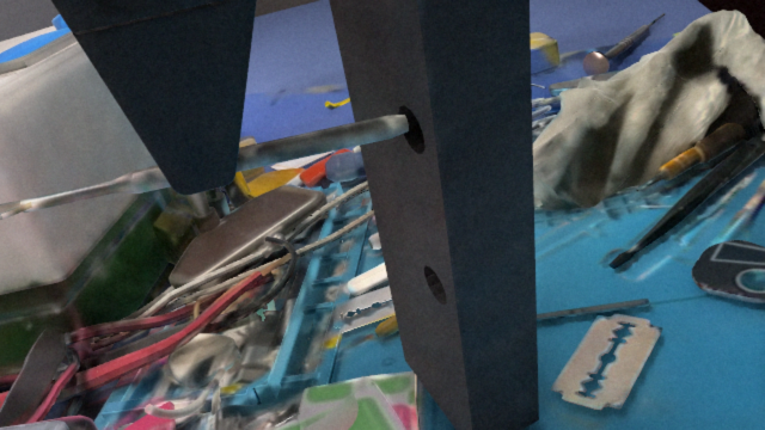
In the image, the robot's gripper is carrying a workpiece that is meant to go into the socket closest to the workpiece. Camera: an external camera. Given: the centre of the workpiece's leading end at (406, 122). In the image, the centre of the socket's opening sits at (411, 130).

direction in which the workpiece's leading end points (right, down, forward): [0.96, -0.25, 0.14]
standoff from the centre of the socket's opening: 1 mm
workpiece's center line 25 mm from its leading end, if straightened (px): (291, 171)
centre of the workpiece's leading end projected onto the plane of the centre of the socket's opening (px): (410, 121)

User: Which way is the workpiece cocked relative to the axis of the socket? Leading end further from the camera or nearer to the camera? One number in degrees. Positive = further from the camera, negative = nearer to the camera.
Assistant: -9

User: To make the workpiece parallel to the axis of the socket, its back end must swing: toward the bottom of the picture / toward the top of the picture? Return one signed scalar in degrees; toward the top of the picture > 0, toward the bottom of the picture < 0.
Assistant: -9

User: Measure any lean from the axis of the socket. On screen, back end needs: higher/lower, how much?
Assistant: Lower, 9°

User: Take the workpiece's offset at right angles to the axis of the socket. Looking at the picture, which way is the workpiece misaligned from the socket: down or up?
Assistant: Up

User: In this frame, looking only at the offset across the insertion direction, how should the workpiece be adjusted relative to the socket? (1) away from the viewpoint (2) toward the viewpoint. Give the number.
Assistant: 1
